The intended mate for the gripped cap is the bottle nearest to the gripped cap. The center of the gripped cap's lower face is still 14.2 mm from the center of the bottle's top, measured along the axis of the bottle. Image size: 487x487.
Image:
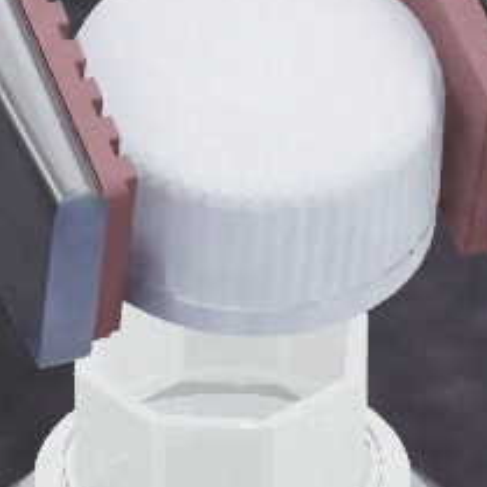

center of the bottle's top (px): (221, 342)
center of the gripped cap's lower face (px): (247, 204)
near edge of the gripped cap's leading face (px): (246, 337)
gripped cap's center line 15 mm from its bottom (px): (255, 66)
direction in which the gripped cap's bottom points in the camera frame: [-0.02, 0.71, 0.71]
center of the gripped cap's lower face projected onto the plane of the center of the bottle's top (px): (247, 348)
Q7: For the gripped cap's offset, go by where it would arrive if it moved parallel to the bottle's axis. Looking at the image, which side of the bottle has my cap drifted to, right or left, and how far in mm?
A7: Right, 2.2 mm
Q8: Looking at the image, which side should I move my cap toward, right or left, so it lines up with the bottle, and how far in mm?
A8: Left, 2.2 mm
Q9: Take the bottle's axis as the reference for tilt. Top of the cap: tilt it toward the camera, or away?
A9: Away
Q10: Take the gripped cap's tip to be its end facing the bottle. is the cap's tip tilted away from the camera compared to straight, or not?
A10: yes
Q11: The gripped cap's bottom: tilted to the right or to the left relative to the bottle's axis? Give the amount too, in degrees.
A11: left, 3°
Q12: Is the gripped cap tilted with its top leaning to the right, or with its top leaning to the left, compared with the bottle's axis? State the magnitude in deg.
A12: right, 3°
